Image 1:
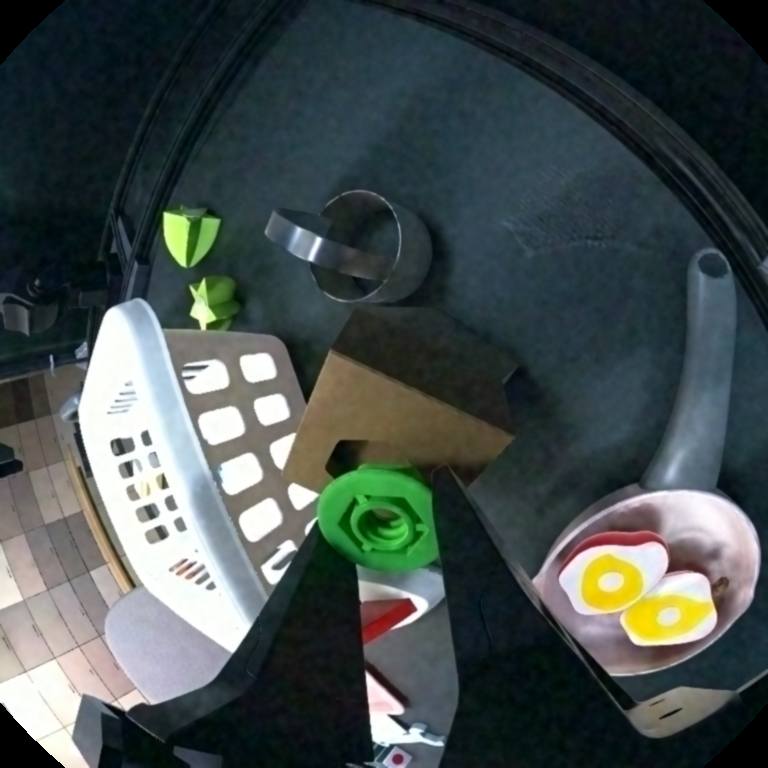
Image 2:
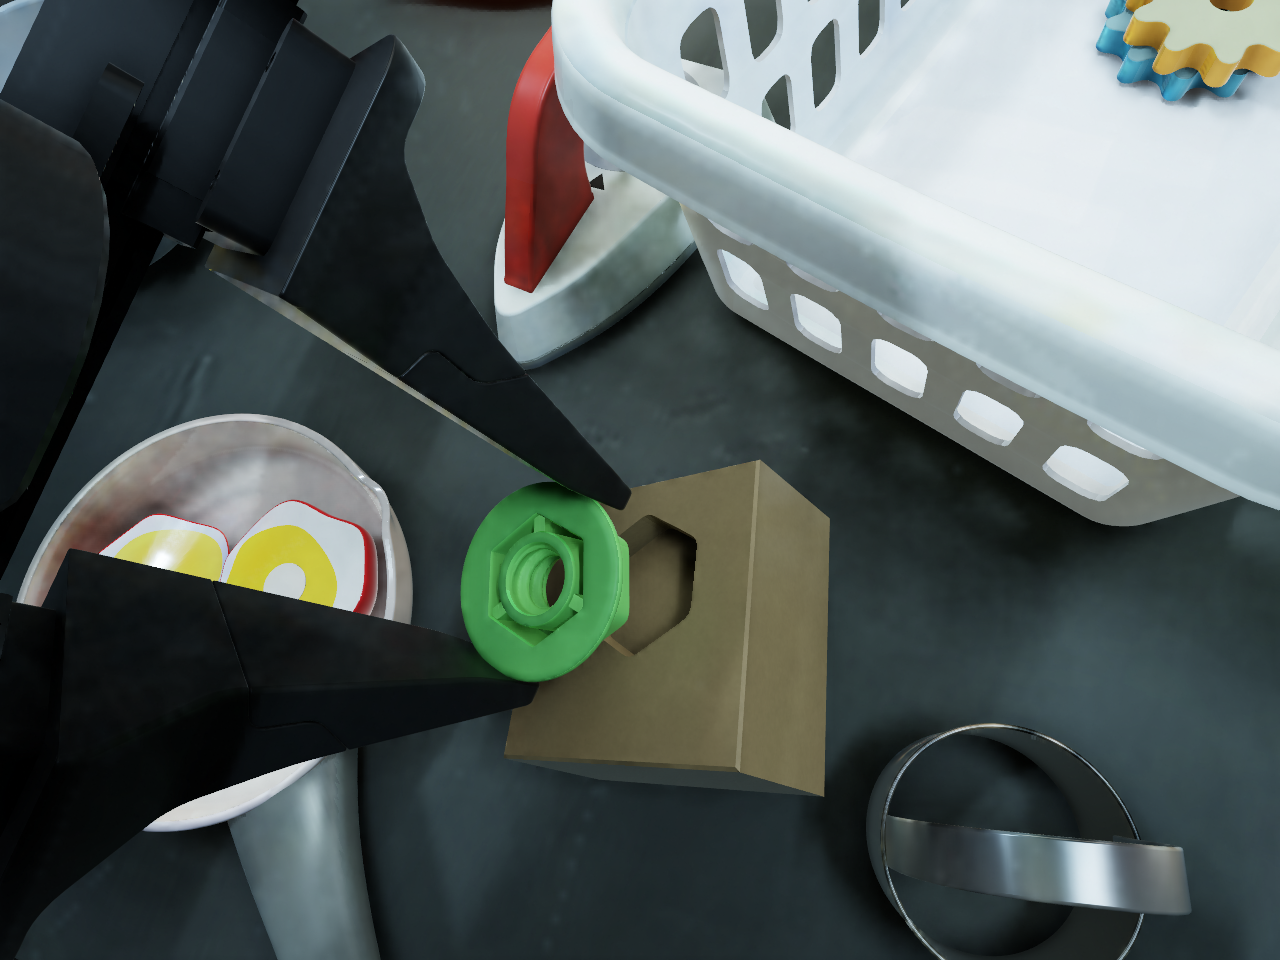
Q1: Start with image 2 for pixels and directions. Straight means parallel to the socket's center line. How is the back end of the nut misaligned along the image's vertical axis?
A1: Tilted down

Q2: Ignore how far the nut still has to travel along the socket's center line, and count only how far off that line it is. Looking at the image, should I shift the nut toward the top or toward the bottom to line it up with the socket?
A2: Shift it toward the top of the image.

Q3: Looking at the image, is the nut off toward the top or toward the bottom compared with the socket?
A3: It's off toward the bottom of the image.

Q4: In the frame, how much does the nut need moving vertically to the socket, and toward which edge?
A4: 5.9 mm, toward the top edge

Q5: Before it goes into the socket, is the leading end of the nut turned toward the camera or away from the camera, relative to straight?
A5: away

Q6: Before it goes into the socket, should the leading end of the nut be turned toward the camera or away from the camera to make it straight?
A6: toward

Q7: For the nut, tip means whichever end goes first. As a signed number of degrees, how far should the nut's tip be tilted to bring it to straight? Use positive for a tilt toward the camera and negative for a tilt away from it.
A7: +13°

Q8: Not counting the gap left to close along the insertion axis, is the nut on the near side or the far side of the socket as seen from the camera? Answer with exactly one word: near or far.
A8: far

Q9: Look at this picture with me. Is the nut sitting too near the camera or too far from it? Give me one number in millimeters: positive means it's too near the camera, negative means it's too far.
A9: -4.6 mm
